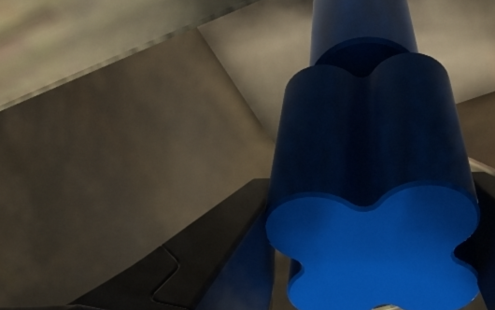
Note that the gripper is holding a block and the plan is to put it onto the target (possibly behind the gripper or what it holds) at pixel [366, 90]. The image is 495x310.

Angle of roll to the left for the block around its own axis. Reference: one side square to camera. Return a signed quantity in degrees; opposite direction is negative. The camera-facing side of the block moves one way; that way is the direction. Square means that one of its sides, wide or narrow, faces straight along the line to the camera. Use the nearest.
6
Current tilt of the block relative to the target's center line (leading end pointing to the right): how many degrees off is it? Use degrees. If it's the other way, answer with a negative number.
2
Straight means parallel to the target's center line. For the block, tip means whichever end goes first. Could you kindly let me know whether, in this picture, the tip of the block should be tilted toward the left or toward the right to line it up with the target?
The tip should be tilted toward the left.
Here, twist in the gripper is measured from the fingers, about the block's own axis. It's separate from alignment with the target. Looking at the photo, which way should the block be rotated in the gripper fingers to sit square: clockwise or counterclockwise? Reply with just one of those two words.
clockwise
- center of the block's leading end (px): [371, 125]
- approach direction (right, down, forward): [0.02, -0.65, 0.76]
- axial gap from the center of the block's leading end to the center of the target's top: 13.2 mm
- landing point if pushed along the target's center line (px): [368, 91]
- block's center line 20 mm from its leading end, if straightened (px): [376, 186]
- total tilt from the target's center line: 2 degrees
